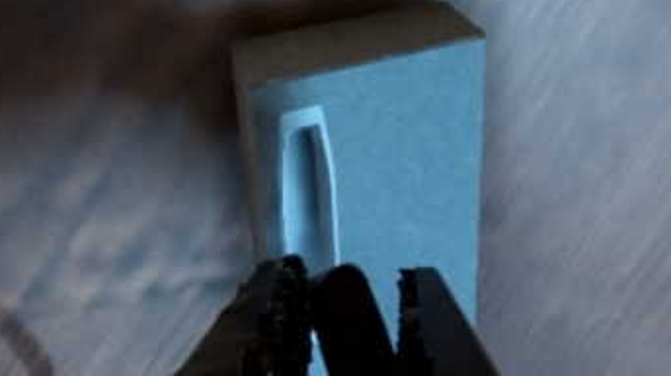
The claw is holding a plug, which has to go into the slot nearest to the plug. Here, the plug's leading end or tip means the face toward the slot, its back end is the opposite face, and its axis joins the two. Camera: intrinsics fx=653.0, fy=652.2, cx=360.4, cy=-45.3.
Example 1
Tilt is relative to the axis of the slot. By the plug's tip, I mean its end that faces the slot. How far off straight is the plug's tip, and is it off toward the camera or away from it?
22.2°, toward the camera
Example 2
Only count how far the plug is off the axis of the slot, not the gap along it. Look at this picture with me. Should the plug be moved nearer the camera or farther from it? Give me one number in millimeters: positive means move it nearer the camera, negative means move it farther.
-7.4 mm
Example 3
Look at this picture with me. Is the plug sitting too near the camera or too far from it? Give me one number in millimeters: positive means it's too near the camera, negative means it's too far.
+7.4 mm
